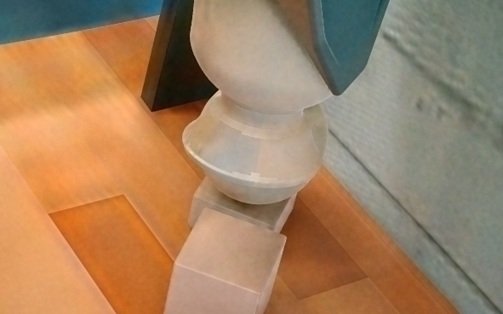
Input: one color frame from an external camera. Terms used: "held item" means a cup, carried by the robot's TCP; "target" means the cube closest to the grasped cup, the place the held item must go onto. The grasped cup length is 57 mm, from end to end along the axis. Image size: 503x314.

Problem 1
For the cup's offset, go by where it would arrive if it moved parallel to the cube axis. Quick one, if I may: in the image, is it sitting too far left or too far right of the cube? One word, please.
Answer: left

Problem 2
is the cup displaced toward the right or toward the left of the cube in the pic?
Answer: toward the left

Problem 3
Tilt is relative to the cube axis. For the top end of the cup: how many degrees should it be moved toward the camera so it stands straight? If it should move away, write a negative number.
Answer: +11°

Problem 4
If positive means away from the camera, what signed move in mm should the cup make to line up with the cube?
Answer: +1 mm
